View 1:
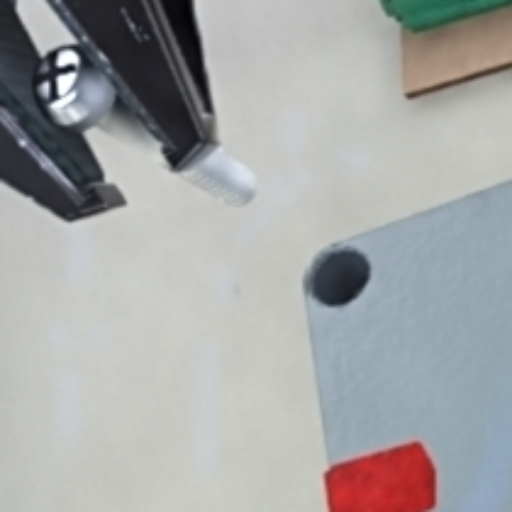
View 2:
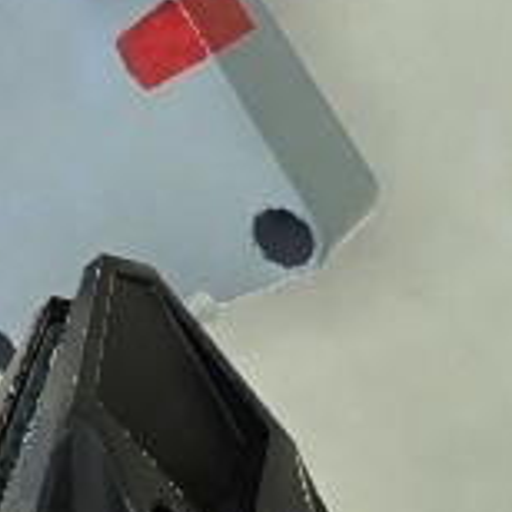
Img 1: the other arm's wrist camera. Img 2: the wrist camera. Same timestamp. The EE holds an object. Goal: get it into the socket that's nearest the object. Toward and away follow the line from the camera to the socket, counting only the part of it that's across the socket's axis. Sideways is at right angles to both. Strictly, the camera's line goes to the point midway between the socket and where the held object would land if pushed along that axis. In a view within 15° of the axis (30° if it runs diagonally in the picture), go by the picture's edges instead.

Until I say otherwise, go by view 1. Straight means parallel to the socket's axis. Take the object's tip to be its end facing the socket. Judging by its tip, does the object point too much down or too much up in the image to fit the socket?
up
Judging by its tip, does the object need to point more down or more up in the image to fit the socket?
down
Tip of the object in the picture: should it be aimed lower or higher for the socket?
lower
